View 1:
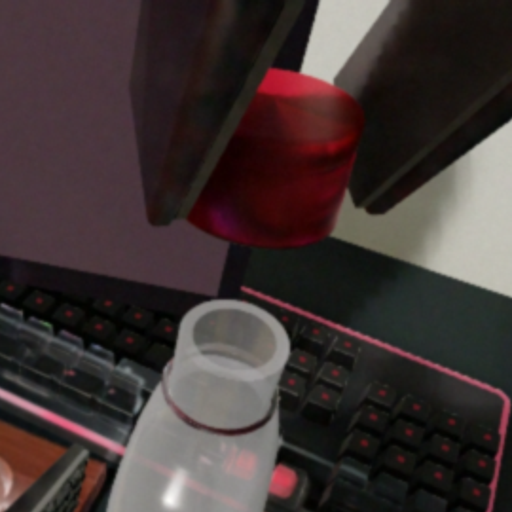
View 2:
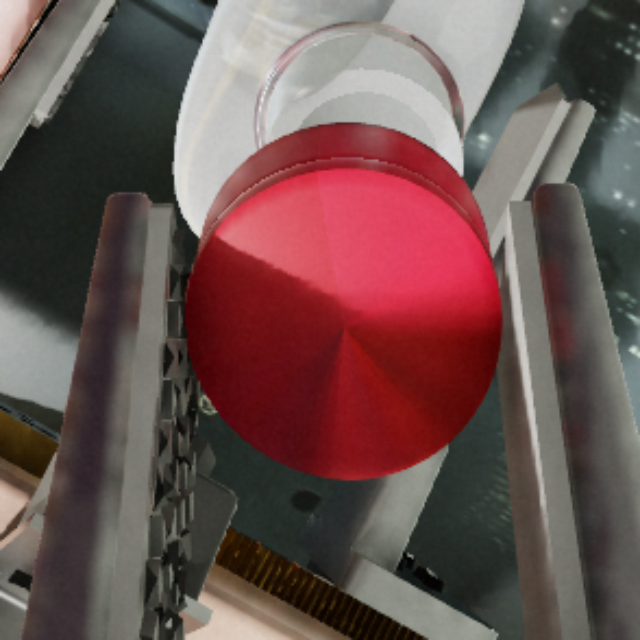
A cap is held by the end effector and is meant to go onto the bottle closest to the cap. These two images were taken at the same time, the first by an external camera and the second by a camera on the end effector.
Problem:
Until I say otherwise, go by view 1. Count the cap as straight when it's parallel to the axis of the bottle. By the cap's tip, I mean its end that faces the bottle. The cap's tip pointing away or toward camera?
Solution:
toward

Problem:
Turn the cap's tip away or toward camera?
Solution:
away

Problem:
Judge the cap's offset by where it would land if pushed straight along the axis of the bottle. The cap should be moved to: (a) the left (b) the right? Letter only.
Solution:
b

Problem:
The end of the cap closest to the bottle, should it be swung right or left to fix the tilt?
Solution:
It should be swung left.

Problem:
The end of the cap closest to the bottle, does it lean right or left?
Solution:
It leans right.

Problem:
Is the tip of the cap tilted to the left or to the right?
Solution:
The tip is tilted to the right.
